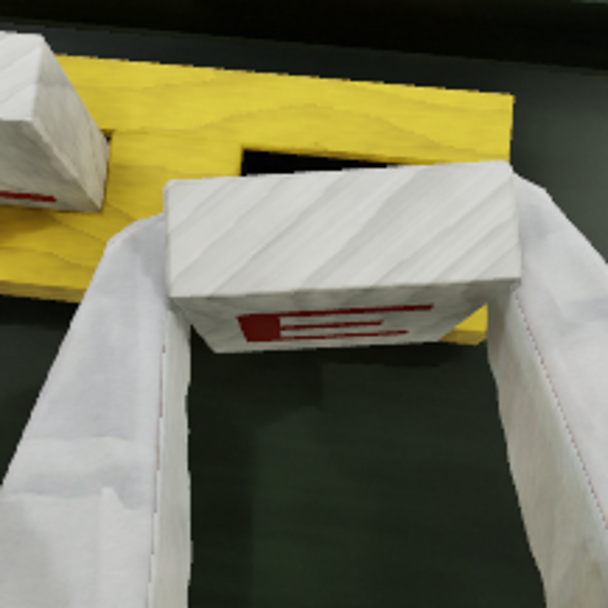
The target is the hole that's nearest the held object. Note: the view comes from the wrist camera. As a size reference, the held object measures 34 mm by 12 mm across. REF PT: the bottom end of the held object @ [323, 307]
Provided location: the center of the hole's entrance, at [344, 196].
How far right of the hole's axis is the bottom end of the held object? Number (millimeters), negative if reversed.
-4.1
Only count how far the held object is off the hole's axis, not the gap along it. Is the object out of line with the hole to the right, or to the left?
left
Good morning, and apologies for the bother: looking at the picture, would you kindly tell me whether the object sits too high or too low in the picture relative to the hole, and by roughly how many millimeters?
Too low, by 20.4 mm
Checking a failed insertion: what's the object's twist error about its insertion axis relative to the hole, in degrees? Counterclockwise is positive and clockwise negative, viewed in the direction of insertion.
9.4°
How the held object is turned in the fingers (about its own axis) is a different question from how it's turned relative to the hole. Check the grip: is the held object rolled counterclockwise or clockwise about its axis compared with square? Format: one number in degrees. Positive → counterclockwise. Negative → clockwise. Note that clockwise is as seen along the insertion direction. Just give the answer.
-0.3
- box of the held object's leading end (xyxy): [208, 261, 441, 353]
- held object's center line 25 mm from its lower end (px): [329, 280]
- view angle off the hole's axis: 14.6°
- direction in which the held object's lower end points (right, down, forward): [0.05, 0.15, 0.99]
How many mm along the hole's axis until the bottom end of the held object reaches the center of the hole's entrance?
Can't tell exactly from nearly end-on: probably 5 to 23 mm. A side view would settle it.
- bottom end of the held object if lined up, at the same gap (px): [348, 174]
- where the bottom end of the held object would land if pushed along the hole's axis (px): [321, 319]
